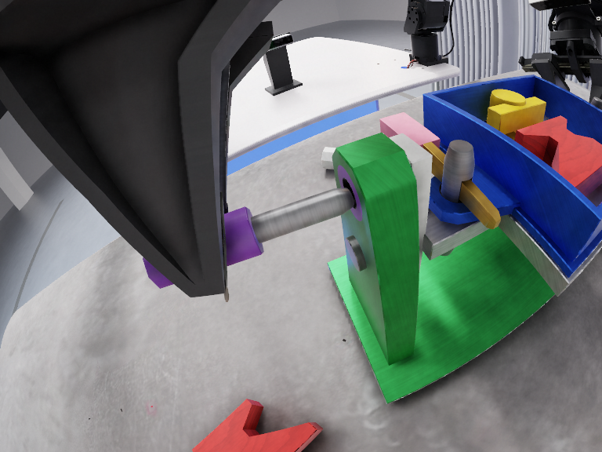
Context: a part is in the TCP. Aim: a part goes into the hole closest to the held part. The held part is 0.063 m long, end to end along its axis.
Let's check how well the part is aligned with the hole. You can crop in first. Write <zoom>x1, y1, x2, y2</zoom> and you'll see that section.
<zoom>260, 140, 380, 260</zoom>
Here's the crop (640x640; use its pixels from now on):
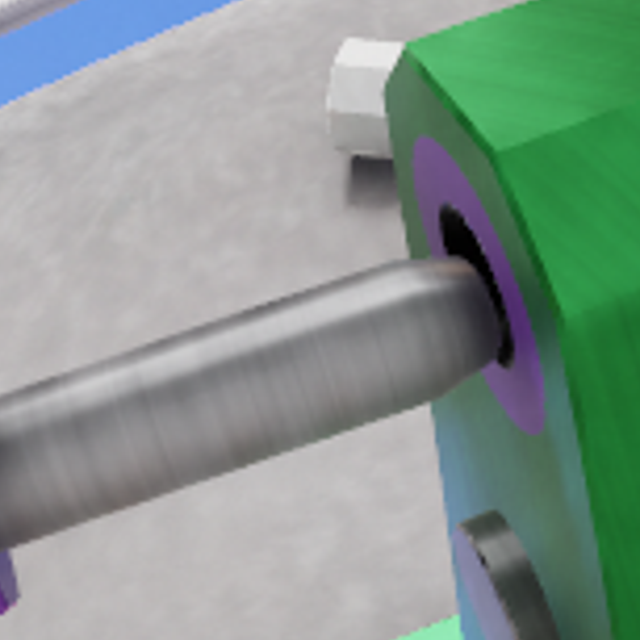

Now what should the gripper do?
Swing the part's tail end 4 degrees toward the bottom of the picture and 2 degrees away from the viewer, pivoting on its leading end. Move the part 1.2 mm toward the top of the picture and 2.3 mm away from the viewer. Then push it straight in.
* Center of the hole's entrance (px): (478, 285)
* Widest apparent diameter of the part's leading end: 121 px
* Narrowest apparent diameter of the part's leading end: 31 px
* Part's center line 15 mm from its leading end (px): (222, 396)
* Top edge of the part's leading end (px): (461, 250)
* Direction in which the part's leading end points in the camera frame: [0.94, -0.33, 0.05]

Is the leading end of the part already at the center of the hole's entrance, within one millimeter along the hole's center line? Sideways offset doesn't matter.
Yes
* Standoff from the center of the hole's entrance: 0.8 mm
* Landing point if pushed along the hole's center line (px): (494, 302)
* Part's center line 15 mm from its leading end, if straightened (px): (228, 412)
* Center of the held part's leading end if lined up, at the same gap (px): (464, 291)
